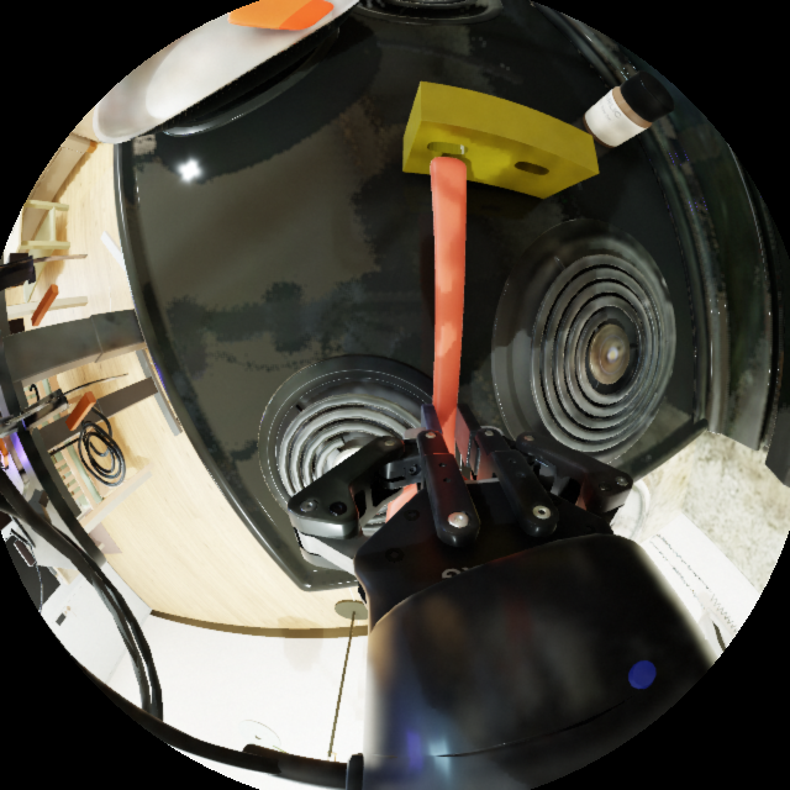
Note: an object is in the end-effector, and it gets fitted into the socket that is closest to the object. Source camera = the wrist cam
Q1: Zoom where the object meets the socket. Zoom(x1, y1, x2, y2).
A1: zoom(390, 140, 550, 300)
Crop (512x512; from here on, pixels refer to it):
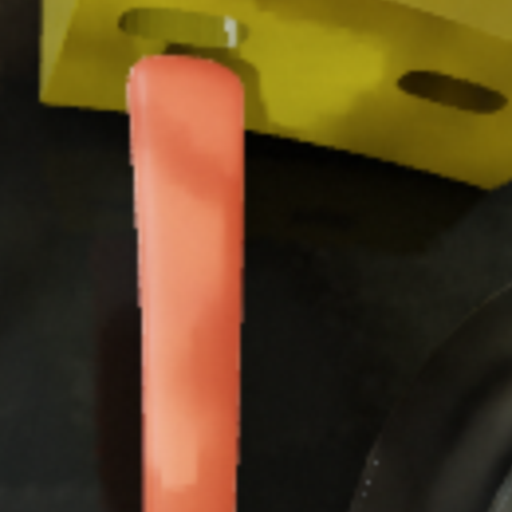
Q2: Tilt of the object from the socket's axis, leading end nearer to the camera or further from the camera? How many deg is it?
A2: 3 deg nearer
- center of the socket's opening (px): (184, 27)
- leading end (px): (184, 61)
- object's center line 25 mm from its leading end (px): (188, 184)
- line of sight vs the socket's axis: 58 deg
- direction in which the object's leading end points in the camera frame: [0.00, -0.94, -0.34]
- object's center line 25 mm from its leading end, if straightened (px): (187, 182)
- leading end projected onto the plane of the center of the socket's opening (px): (183, 20)
